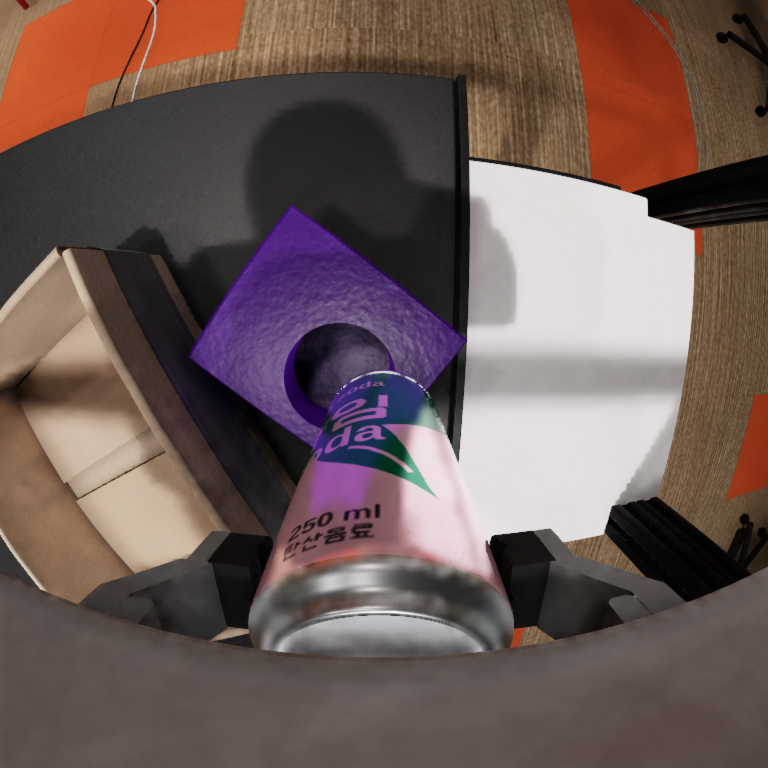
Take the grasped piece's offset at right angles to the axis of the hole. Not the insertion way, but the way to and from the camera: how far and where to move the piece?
19.5 mm closer to the camera
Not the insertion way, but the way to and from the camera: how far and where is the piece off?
19.5 mm too far from the camera
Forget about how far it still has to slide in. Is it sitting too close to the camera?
No
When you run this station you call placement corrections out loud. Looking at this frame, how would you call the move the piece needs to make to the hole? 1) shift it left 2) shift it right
1
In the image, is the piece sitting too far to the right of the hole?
Yes
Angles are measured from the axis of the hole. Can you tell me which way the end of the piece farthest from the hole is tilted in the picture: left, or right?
Left
